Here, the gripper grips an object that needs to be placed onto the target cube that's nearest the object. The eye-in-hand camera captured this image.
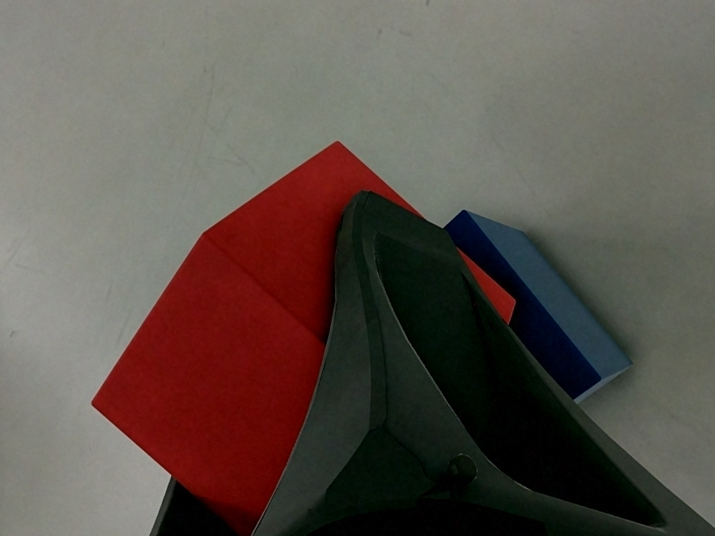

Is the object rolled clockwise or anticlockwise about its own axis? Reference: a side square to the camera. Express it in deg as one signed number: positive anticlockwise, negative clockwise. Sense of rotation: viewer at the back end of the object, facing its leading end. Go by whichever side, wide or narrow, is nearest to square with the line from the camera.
-5

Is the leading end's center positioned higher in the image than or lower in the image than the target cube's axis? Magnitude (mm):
15.6 mm higher

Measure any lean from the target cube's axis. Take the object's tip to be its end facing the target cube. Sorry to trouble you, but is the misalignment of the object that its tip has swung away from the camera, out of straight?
Yes

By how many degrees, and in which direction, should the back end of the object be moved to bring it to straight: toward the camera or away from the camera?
5°, away from the camera

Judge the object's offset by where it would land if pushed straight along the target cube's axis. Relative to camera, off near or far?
Far

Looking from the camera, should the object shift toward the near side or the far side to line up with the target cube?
Near side

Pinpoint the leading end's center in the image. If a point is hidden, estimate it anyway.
(360, 290)

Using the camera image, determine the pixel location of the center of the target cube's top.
(447, 353)

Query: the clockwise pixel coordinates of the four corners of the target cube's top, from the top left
(325, 333), (462, 206), (603, 380), (432, 501)

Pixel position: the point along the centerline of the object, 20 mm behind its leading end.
(324, 336)

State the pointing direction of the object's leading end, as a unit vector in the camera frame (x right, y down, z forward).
[0.36, -0.43, 0.83]

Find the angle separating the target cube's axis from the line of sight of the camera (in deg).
23

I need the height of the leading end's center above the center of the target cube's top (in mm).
18.5

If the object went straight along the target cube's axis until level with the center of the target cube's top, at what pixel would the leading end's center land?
(397, 292)

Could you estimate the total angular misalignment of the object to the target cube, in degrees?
30
